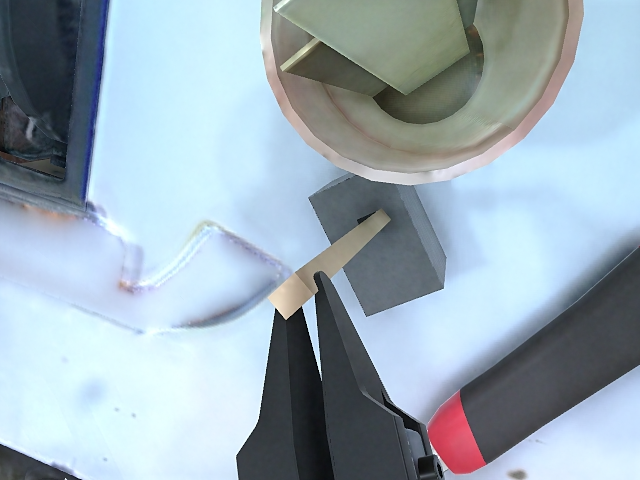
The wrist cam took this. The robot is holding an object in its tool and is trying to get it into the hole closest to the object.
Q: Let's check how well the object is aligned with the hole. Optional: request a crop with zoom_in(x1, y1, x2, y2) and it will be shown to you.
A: zoom_in(330, 170, 430, 270)
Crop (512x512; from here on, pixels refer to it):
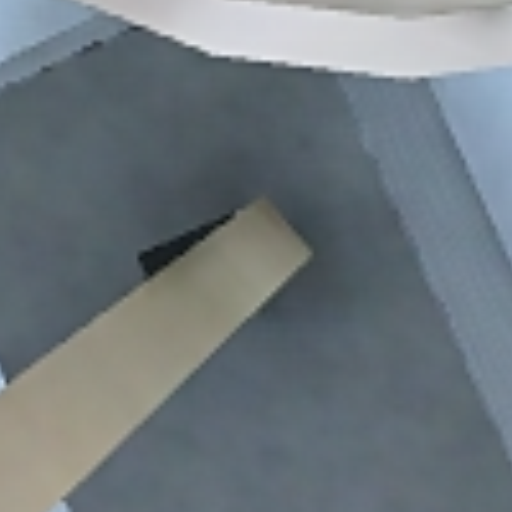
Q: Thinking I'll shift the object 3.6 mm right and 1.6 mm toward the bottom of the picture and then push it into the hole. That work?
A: Not yet. That move goes the wrong way. Tilt the object's tail end 5° toward the bottom of the picture, pivoting on its leading end. Roll it 19° clockwise, as seen from its tail end. Move the object 3.6 mm left and 1.6 mm toward the bottom of the picture. Then guide it straight in.
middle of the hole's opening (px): (207, 271)
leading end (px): (249, 259)
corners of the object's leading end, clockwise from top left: (184, 267), (263, 195), (315, 251), (235, 324)
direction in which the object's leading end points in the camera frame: [0.27, -0.17, 0.95]
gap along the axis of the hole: 2.1 mm
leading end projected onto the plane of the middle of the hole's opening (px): (253, 253)
